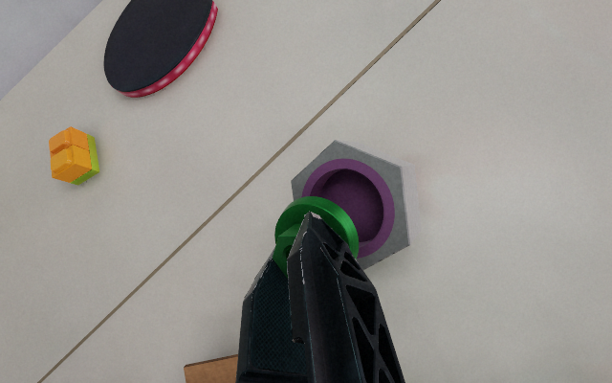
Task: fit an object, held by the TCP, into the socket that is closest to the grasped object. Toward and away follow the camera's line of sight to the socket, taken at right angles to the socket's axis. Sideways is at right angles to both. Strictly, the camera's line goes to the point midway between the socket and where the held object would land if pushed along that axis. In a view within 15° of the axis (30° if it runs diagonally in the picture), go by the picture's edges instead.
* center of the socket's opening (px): (343, 209)
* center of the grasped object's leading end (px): (316, 238)
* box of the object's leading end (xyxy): [279, 195, 359, 277]
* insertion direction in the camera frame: [0.54, -0.12, 0.84]
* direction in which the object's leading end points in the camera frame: [0.43, -0.23, 0.87]
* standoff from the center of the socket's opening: 21 mm
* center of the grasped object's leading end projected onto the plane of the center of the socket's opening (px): (335, 228)
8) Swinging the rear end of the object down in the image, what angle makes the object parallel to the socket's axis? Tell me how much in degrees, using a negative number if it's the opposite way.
-9
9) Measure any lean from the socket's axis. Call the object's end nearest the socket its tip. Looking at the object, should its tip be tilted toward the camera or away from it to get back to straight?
toward
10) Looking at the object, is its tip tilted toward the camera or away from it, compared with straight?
away
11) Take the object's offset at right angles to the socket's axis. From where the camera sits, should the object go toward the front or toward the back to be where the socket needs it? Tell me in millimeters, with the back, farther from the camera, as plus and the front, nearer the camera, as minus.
-9 mm
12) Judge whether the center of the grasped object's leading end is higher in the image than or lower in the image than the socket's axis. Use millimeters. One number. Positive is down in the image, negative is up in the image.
7
